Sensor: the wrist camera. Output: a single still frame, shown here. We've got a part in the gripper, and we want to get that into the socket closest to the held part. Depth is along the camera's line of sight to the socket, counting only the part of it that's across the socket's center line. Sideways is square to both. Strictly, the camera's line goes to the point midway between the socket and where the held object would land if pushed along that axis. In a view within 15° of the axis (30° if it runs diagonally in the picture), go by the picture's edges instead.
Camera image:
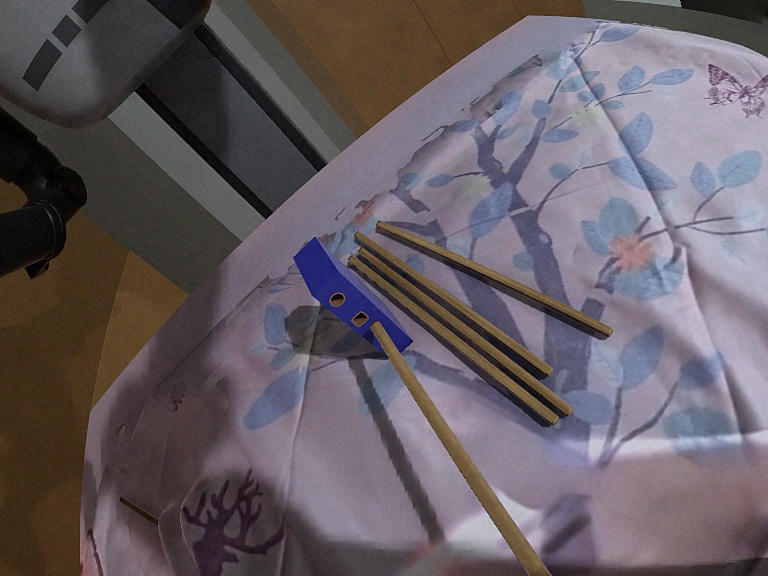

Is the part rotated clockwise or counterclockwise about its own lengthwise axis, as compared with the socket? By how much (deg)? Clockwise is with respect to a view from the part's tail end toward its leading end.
Can't tell exactly from this view: somewhere between 28° clockwise and 2° counterclockwise. A closer look or another angle would help.

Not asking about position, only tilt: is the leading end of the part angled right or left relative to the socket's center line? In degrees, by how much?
1° right

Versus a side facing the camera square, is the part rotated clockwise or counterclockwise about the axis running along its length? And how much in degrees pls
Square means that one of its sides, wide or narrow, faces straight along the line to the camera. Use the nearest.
Hard to tell from this view: probably between 14° clockwise and 16° counterclockwise. A closer look or another angle would help.

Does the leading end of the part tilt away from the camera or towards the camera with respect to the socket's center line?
Away

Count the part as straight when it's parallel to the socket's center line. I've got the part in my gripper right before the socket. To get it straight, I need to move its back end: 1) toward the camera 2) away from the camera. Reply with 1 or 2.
2

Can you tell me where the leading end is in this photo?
[374, 325]

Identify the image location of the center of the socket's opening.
[360, 319]

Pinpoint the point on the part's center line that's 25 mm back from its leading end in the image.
[392, 353]

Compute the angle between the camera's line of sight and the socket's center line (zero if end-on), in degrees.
42

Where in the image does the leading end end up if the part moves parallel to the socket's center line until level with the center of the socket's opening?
[367, 314]
